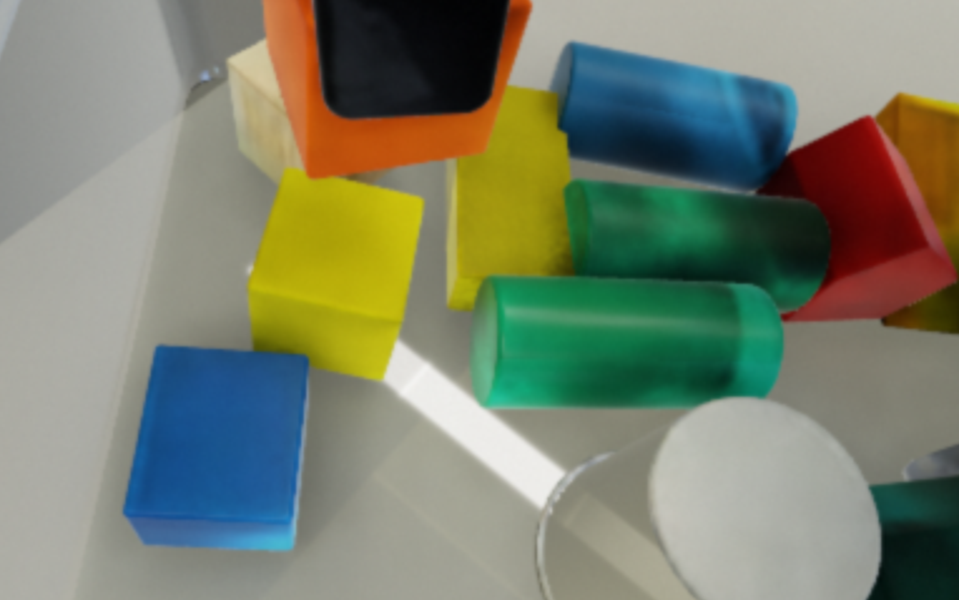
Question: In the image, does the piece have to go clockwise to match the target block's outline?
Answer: Yes.
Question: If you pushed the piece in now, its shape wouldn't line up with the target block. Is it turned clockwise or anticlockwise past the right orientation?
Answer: It's turned anticlockwise past it.
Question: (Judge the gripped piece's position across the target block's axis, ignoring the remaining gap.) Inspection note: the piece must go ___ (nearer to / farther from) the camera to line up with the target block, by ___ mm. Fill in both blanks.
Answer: Nearer to, 8 mm
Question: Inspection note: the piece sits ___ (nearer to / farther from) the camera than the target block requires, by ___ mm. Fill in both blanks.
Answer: Farther from, 8 mm
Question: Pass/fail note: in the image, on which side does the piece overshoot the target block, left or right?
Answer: Right
